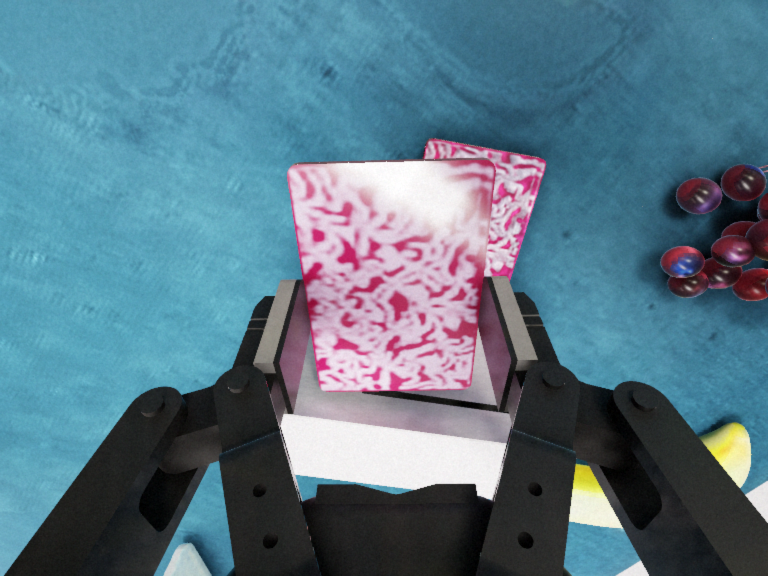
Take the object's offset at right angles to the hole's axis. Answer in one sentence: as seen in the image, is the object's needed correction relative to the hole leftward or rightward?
Its needed correction is rightward.

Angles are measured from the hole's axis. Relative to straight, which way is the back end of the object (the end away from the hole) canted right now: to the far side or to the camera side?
Camera side

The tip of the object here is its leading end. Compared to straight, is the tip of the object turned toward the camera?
No

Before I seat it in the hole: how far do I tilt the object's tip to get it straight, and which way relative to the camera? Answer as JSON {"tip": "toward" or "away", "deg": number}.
{"tip": "toward", "deg": 11}

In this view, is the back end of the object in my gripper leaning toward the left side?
Yes

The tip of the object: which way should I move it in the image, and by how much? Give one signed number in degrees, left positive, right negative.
9°

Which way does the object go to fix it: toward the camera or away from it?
Away from the camera, 12 mm.

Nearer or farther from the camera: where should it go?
farther
